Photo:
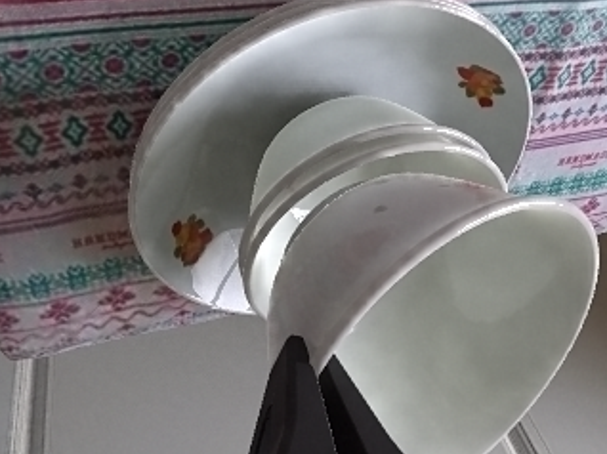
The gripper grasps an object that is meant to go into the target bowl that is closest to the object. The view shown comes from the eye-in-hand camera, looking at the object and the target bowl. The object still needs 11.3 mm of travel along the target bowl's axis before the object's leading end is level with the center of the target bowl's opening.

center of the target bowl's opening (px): x=382, y=251
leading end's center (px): x=350, y=248
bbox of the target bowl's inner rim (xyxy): [252, 152, 502, 332]
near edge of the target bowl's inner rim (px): x=348, y=170
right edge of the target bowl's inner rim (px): x=502, y=195
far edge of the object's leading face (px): x=372, y=290
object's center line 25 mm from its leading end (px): x=394, y=299
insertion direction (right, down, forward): [-0.29, -0.57, 0.77]
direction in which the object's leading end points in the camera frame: [-0.49, -0.39, 0.78]
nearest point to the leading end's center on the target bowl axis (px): x=394, y=276
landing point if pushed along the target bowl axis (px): x=339, y=222
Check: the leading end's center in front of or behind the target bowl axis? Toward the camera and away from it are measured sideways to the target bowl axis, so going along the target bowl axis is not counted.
in front
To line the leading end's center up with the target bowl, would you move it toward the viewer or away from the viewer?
away
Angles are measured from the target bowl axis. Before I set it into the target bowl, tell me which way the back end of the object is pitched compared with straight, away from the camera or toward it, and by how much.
Toward the camera by 5°
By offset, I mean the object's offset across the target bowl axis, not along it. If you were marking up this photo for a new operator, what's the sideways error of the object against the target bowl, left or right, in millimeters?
Left, 10.1 mm
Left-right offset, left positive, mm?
10.1 mm
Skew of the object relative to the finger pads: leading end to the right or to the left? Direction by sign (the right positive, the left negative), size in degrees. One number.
-24
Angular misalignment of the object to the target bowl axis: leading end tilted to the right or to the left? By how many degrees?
left, 15°
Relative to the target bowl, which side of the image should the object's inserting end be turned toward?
Right
